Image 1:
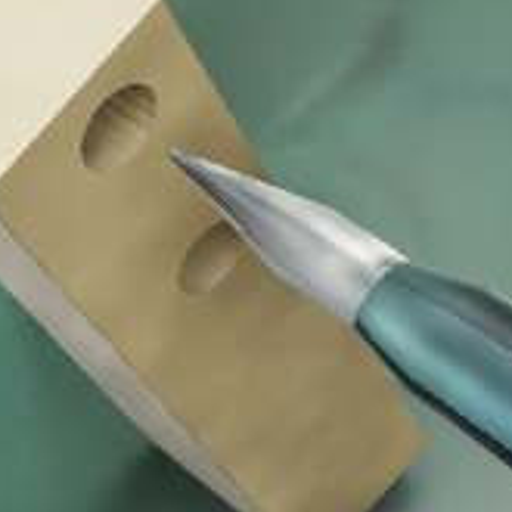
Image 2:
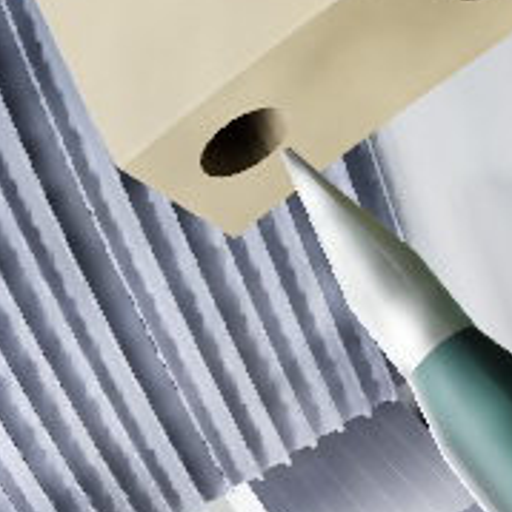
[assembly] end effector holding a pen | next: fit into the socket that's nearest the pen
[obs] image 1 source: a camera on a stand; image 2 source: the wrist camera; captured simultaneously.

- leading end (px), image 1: (173, 153)
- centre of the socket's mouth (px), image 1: (119, 128)
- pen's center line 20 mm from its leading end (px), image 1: (359, 280)
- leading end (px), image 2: (285, 151)
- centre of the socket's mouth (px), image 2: (245, 142)
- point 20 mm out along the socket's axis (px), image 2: (359, 331)
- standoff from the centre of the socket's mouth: 4 mm
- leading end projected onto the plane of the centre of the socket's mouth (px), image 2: (265, 116)
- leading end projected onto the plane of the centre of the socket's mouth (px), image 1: (141, 133)
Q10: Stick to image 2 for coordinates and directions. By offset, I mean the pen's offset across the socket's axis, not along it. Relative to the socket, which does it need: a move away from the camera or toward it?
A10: away
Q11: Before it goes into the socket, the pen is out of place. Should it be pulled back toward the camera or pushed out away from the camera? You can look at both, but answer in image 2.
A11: Pushed out
